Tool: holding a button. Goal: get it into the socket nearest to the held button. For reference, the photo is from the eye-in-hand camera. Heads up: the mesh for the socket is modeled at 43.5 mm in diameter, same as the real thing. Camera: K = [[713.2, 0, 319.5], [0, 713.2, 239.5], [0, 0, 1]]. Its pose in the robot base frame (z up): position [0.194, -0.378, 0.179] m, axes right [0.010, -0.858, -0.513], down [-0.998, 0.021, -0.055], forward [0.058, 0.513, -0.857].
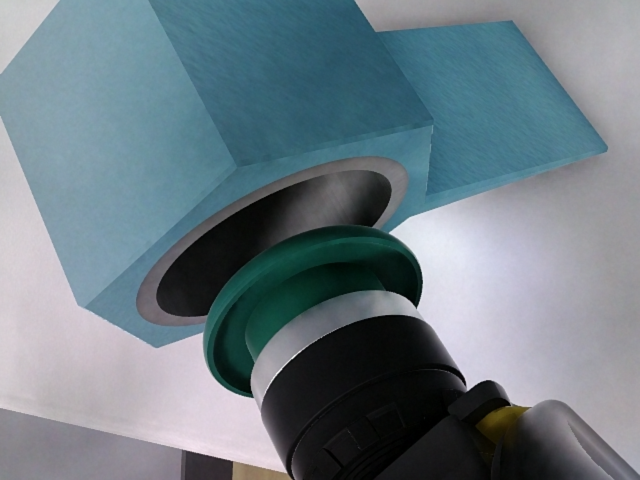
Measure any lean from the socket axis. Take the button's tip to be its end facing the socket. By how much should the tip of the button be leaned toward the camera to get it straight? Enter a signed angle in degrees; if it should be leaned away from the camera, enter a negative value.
21°
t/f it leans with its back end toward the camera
true
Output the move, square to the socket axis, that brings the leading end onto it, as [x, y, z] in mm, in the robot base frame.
[0.7, -1.0, 2.2]
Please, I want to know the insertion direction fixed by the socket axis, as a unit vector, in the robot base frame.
[0.84, 0.55, 0.00]
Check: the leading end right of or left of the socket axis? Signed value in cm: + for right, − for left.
0.00
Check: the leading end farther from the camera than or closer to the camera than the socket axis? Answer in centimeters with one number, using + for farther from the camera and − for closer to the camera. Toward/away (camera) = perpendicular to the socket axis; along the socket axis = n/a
0.25
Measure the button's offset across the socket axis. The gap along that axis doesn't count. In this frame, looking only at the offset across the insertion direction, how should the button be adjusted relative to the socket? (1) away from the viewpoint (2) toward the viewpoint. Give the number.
2
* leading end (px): [305, 299]
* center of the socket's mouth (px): [278, 249]
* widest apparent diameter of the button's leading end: 209 px
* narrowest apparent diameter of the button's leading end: 126 px
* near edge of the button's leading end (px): [272, 237]
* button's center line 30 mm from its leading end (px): [385, 450]
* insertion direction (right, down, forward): [-0.46, -0.82, 0.33]
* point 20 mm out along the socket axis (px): [334, 353]
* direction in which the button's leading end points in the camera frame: [-0.39, -0.65, 0.65]
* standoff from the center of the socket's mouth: 0.91 cm
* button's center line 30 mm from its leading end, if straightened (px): [393, 464]
